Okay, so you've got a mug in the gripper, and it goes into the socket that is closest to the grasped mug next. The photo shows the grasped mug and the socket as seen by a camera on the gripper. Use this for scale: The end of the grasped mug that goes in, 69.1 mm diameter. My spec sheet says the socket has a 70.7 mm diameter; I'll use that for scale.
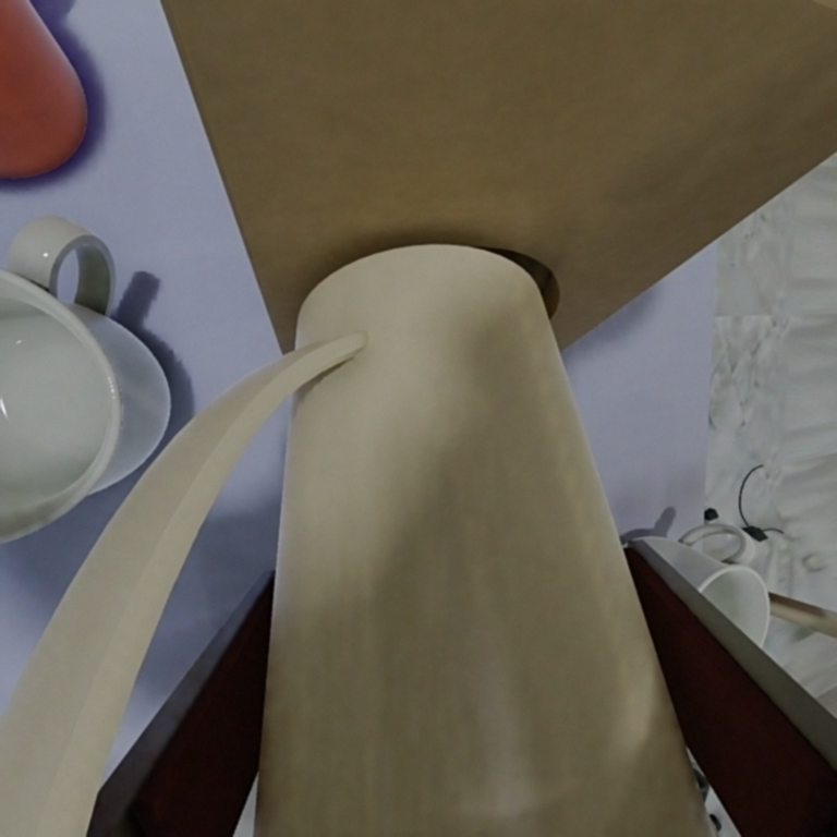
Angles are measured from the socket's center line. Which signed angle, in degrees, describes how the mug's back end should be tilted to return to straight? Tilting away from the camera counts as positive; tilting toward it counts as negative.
+2.4°

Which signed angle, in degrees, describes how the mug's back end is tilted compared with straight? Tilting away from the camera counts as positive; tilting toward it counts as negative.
-2.4°

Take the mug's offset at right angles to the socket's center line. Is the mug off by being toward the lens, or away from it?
Toward the lens, 10 mm.

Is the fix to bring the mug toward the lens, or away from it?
Away from the lens, 10 mm.

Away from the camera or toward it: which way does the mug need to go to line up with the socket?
away

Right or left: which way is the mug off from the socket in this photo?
It's off to the left.

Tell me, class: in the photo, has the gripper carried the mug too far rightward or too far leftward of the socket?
It has carried it too far leftward.
